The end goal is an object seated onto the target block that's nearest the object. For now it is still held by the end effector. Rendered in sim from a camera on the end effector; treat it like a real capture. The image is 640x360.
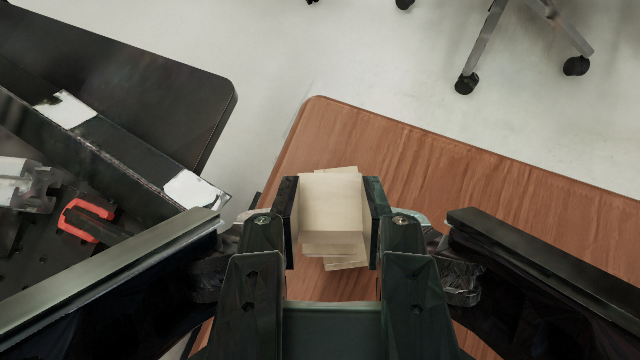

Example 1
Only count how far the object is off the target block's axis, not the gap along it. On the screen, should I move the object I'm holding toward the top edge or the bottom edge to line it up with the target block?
bottom

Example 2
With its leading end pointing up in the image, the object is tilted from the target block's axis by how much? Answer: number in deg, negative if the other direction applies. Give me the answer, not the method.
-18.4

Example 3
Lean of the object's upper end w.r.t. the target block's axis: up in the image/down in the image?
up

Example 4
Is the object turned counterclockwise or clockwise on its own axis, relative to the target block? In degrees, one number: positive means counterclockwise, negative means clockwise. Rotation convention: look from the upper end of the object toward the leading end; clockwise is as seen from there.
1.0

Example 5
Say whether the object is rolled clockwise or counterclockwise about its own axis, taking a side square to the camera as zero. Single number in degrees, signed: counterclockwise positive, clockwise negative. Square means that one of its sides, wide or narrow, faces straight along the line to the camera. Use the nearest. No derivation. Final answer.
1.0

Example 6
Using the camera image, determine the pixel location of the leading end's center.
[329, 215]

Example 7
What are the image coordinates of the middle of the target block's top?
[329, 224]

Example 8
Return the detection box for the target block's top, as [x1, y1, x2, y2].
[301, 196, 358, 255]

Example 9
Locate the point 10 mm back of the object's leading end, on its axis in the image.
[329, 204]

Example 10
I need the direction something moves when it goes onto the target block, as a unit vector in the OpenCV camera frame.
[0.02, 0.27, 0.96]

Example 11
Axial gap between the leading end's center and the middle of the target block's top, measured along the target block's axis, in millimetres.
Hard to tell when looking along the axis: probably 15 to 33 mm. A look from the side would help.

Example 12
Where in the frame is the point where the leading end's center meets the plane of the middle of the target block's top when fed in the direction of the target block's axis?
[329, 221]
